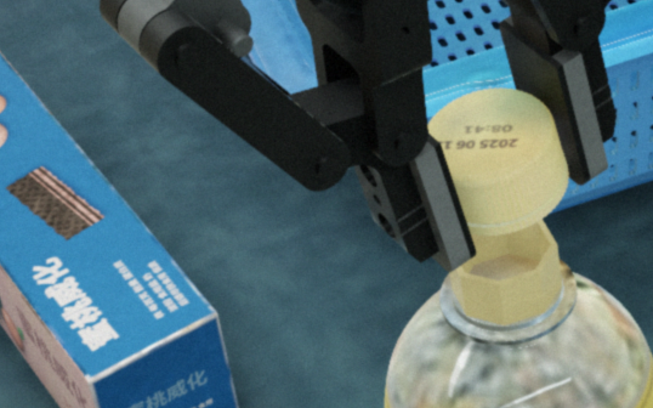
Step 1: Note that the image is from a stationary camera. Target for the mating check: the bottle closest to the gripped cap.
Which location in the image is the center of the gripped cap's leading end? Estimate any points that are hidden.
(501, 185)
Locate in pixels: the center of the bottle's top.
(501, 246)
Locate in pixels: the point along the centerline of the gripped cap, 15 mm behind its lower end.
(487, 138)
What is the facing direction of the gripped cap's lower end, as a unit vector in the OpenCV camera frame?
[0.25, 0.67, 0.70]
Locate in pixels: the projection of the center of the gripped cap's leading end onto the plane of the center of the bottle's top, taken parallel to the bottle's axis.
(510, 252)
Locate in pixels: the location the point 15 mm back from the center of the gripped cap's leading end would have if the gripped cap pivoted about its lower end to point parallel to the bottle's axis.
(494, 134)
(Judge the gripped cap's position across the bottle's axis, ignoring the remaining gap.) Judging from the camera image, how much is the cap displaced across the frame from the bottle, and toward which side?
1.8 mm toward the right
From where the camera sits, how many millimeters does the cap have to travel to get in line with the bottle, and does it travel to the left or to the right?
1.8 mm, to the left
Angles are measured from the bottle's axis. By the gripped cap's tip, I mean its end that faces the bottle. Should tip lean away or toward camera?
toward
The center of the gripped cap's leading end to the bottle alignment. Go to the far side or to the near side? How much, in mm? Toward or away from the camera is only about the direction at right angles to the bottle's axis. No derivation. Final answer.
far side, 2.2 mm
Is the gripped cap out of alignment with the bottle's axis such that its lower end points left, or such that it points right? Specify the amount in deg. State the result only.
right, 6 deg
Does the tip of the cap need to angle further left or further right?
Further left
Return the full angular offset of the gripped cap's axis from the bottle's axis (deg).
7 deg
